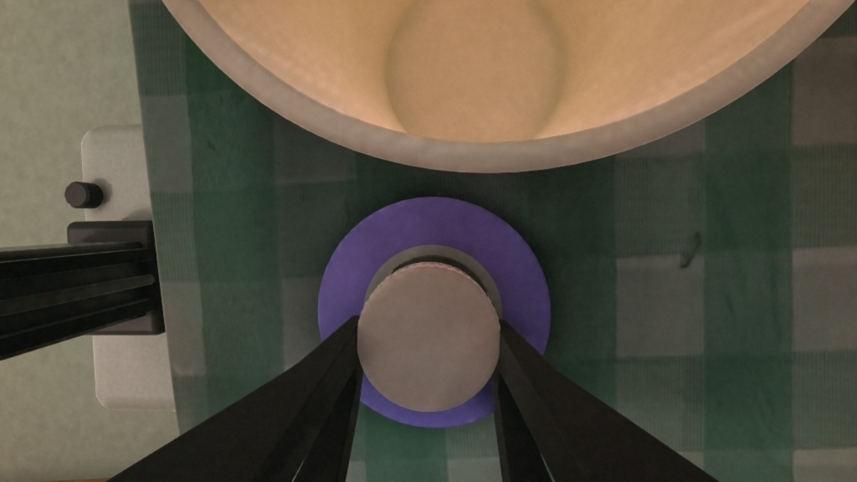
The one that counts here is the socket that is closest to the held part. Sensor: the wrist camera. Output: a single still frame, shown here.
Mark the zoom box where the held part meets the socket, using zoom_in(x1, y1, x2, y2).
zoom_in(350, 220, 550, 420)
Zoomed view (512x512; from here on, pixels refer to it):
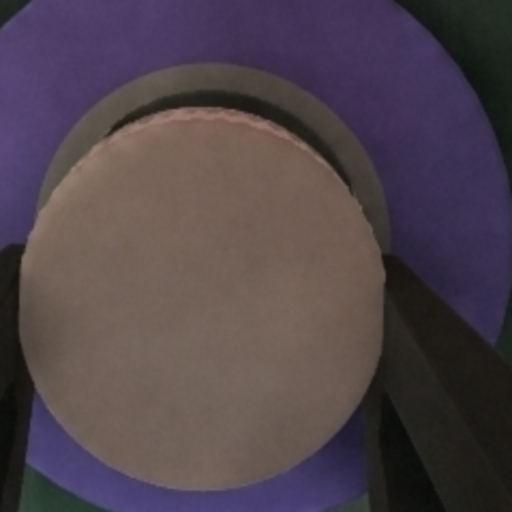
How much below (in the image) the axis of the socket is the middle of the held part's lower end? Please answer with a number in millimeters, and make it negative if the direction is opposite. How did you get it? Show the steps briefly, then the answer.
Leading end at (202, 274), socket at (210, 241)
Gap along the axis ≈ 15.3 mm
Pushed straight in, it lands at (210, 243)
Its miss has a component of 1.8 px down in the image
Scale that way ≈ 7.74 px/mm
Offset = 1.8 / 7.74 = 0.2 mm
=> 0.2
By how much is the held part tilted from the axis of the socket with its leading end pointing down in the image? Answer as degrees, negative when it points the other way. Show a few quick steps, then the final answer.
Leading end at (202, 274)
10 mm back along its center line: (202, 292)
If it were straight, that would be at (196, 299)
The difference has a component of 6.8 px up in the image
At about 9.47 px/mm, that's 6.8 / 9.47 = 0.7 mm
Its tail end leans asin(0.7 / 10) = 4° that way, so its leading end points down in the image
=> 4
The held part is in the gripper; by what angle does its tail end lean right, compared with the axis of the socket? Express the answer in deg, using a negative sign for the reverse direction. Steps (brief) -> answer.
Leading end at (202, 274)
10 mm back along its center line: (202, 292)
If it were straight, that would be at (196, 299)
The difference has a component of 6.0 px right
At about 9.58 px/mm, that's 6.0 / 9.58 = 0.6 mm
Its tail end leans asin(0.6 / 10) = 3° that way, so its leading end points left
=> 3
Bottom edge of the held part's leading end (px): (202, 442)
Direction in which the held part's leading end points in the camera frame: [0.00, 0.02, 1.00]
